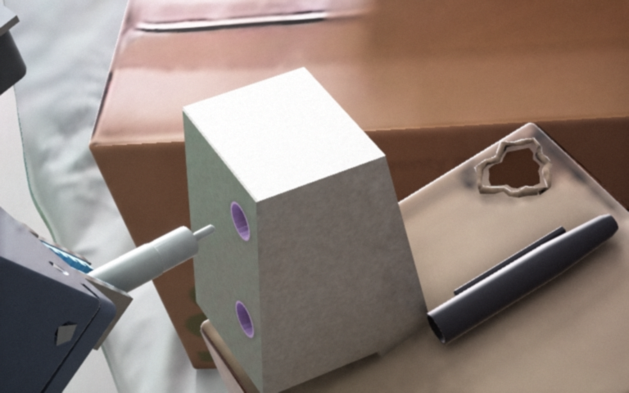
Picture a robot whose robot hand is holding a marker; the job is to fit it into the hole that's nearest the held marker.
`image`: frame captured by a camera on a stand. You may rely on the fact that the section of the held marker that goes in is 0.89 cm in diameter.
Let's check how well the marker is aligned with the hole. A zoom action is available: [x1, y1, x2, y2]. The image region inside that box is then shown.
[90, 130, 310, 350]
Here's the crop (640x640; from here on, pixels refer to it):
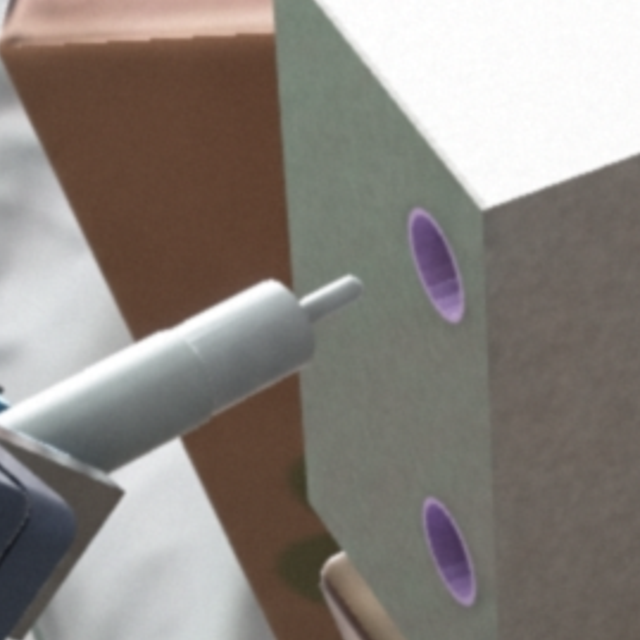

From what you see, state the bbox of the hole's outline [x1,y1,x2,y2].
[411, 214, 460, 316]

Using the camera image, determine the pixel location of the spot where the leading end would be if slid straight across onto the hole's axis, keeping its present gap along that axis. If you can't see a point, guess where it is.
[349, 297]

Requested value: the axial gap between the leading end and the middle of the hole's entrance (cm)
0.95 cm

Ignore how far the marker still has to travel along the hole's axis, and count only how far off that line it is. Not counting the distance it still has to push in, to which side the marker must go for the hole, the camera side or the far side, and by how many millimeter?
To the far side, 4.8 mm.

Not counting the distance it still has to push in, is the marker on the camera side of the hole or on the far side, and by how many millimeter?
On the camera side, 4.8 mm.

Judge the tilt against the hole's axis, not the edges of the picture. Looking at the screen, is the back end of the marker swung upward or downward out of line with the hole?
downward

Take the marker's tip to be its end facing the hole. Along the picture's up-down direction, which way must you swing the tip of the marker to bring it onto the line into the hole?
Downward

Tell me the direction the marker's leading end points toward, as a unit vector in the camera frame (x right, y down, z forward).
[0.72, -0.39, 0.57]

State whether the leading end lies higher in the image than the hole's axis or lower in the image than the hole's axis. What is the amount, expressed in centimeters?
higher, 0.08 cm

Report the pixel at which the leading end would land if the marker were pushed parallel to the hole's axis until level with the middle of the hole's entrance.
[447, 252]

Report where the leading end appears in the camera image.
[360, 284]

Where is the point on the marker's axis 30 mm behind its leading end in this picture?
[116, 412]

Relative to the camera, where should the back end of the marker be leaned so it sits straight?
Away from the camera

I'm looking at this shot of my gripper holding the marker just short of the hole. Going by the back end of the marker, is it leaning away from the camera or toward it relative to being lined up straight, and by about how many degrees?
Toward the camera, 14°
